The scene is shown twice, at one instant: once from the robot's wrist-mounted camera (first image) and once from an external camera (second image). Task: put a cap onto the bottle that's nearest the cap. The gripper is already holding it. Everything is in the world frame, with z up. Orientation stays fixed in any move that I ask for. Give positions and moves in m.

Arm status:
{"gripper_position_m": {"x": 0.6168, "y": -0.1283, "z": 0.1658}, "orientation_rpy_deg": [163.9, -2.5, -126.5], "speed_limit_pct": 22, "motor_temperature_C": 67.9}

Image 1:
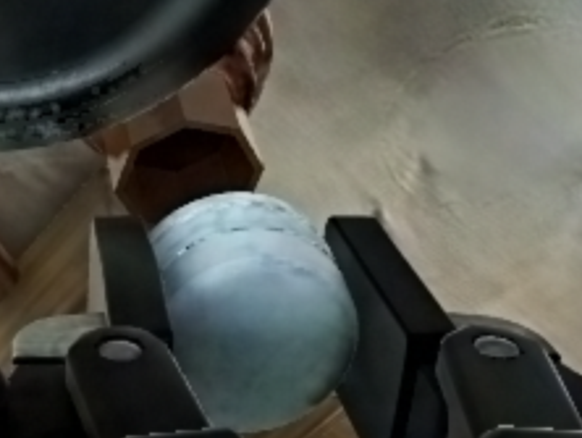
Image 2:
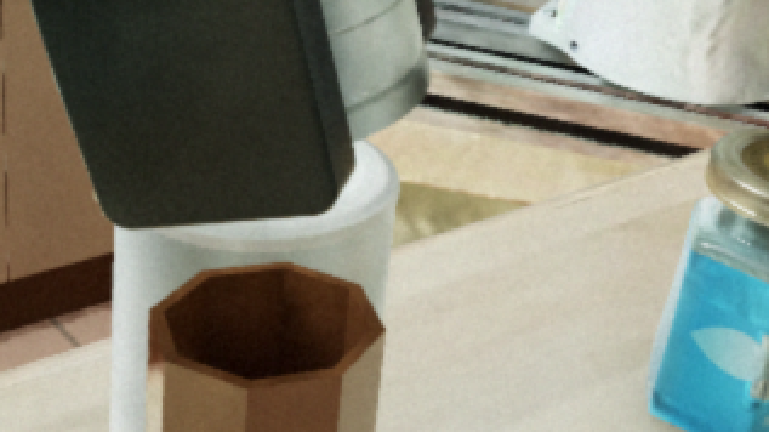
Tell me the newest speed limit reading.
22%
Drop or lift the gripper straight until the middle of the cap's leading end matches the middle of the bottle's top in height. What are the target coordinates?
{"x": 0.6168, "y": -0.1283, "z": 0.1412}
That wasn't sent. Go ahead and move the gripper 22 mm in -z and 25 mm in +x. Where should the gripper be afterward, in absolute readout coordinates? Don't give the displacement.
{"x": 0.6418, "y": -0.1283, "z": 0.1438}
